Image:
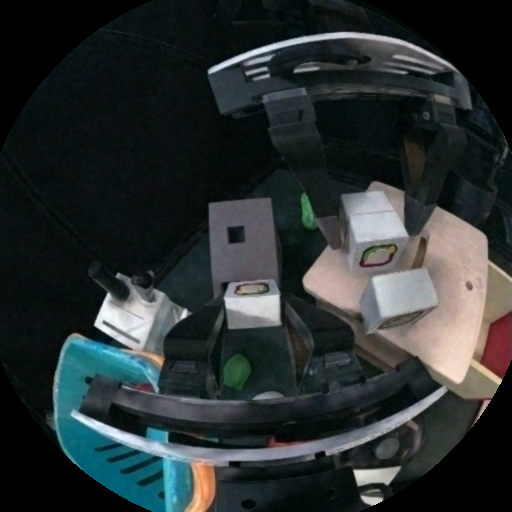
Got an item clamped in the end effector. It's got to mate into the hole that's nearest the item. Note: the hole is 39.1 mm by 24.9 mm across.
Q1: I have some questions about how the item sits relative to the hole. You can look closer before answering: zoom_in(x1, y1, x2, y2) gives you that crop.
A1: zoom_in(200, 250, 300, 350)
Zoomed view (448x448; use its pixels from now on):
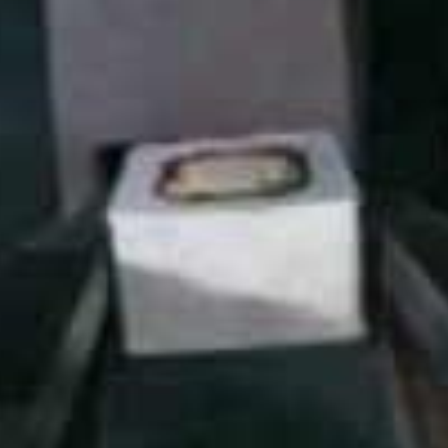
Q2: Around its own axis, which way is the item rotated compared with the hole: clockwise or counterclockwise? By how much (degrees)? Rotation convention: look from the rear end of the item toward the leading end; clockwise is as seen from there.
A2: 0.6° clockwise
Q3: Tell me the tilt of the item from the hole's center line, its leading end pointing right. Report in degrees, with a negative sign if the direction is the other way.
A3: -1.2
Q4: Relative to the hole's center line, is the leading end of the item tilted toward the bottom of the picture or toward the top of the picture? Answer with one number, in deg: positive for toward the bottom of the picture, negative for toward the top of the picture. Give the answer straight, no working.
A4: -13.3
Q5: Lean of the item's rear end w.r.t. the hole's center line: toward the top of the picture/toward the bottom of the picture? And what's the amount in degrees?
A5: 13.3° down
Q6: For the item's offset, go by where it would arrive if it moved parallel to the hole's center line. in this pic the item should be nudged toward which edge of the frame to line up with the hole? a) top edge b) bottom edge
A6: b
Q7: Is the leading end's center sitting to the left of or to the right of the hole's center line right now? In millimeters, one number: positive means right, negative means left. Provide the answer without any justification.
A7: 13
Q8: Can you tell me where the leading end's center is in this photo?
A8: [235, 195]
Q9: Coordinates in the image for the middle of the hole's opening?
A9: [181, 193]
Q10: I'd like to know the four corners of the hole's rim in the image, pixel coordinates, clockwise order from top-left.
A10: [91, 144], [263, 132], [271, 240], [101, 252]
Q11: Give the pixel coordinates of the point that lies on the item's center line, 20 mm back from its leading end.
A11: [237, 237]
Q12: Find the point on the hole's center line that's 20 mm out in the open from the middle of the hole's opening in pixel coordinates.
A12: [174, 204]
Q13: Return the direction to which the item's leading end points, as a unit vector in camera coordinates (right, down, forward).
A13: [-0.03, -0.15, 0.99]
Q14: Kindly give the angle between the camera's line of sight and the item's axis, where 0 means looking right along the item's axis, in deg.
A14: 19.9
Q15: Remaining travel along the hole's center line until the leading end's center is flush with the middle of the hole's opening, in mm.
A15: Hard to tell when looking along the axis: about 22 to 43 mm. A look from the side would help.
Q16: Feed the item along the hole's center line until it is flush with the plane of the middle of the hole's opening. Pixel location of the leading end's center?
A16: [237, 176]
